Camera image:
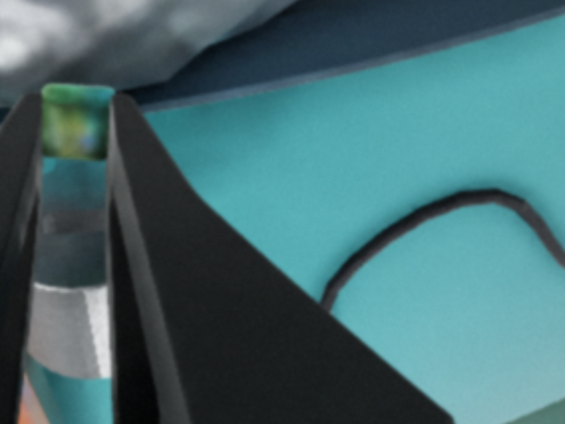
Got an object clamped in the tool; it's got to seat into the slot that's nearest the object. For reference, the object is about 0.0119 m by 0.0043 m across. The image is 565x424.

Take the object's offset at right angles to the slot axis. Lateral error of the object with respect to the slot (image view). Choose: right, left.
Right
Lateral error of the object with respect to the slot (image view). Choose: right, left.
Right
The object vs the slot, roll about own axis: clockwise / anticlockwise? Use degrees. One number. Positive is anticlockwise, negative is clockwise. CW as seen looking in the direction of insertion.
-1
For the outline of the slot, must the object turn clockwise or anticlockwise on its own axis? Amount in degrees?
1° anticlockwise
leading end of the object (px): [74, 154]
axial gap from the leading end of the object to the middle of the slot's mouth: 20.4 mm
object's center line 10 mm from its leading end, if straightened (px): [66, 108]
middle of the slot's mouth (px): [78, 221]
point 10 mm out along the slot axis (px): [71, 184]
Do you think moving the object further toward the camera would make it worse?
Yes
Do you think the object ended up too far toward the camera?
Yes
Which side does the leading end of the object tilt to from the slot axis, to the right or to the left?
left
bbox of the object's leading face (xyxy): [38, 144, 109, 164]
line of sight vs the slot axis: 44°
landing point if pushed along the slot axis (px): [87, 235]
